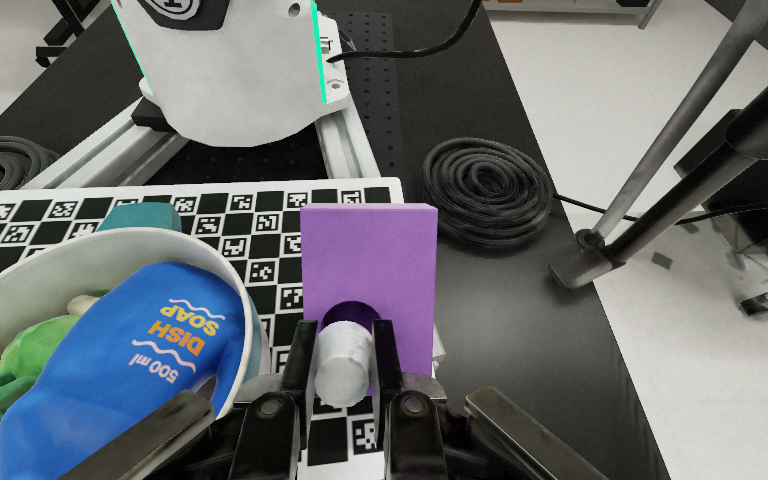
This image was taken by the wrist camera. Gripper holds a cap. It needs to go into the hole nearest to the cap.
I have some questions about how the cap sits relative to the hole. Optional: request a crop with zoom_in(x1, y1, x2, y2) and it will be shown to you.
zoom_in(270, 260, 420, 410)
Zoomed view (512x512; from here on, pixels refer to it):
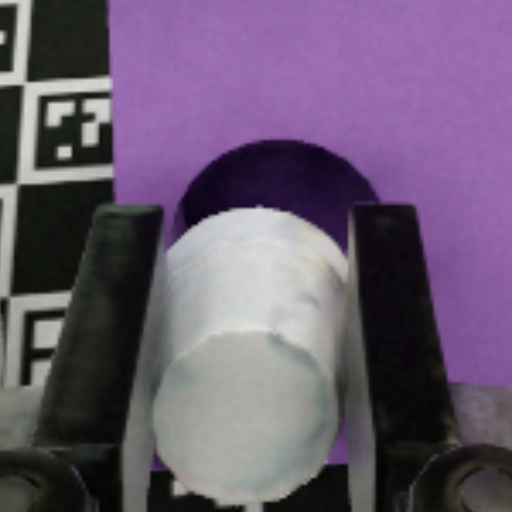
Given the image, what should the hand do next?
Tilt the cap's back end 2.5° to the far side, pivoting on its leading end. Shift the cap 2.6 mm right and 4.3 mm to the near side. Then push it straight in.
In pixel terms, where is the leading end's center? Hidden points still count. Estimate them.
(253, 307)
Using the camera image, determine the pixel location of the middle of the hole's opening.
(279, 244)
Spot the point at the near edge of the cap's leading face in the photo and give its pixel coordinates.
(260, 205)
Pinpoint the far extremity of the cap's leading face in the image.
(247, 408)
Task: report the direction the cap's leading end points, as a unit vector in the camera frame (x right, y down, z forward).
[-0.08, -0.14, 0.99]
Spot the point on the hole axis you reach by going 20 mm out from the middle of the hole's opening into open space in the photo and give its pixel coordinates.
(275, 326)
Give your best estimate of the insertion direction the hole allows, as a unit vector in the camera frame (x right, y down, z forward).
[-0.07, -0.18, 0.98]
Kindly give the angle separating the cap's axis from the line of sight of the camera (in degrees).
25.3°
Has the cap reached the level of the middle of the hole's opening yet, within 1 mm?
no
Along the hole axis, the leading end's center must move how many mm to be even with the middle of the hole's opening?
7.9 mm
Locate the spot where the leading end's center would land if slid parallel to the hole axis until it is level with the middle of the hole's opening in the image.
(256, 276)
